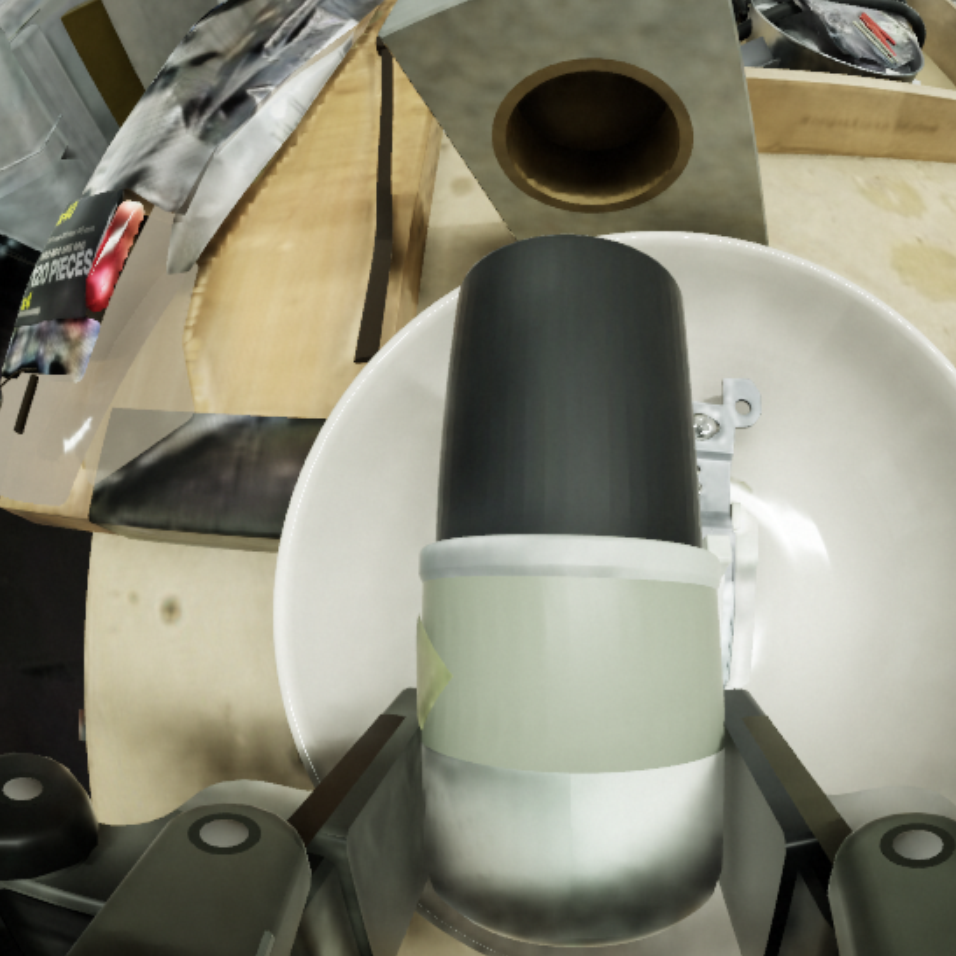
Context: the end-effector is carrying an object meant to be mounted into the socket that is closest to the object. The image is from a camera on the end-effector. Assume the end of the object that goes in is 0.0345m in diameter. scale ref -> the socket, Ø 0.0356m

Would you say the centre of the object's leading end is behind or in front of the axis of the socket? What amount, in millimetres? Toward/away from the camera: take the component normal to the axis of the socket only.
in front, 3 mm

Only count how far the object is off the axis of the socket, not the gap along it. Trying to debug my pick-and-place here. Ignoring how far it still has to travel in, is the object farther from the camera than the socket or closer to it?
Closer

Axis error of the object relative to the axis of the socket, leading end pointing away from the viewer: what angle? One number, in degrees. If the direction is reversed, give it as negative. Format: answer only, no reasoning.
-3

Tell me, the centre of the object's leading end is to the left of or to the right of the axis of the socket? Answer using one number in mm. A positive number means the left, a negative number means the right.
4

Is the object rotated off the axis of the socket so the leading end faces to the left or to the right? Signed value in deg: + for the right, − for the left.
0

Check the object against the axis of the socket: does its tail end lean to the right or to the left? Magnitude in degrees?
0°

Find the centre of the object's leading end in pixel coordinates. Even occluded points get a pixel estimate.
x=569, y=298

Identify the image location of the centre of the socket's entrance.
x=592, y=143

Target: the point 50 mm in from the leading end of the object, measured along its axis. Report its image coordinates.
x=568, y=646

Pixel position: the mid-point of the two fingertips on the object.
x=575, y=754

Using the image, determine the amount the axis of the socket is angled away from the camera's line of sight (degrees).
39°

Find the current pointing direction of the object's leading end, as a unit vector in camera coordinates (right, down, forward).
[0.00, -0.92, 0.40]

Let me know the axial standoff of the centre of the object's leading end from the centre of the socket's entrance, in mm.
42 mm

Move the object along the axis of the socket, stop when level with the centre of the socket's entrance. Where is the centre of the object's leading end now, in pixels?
x=572, y=130
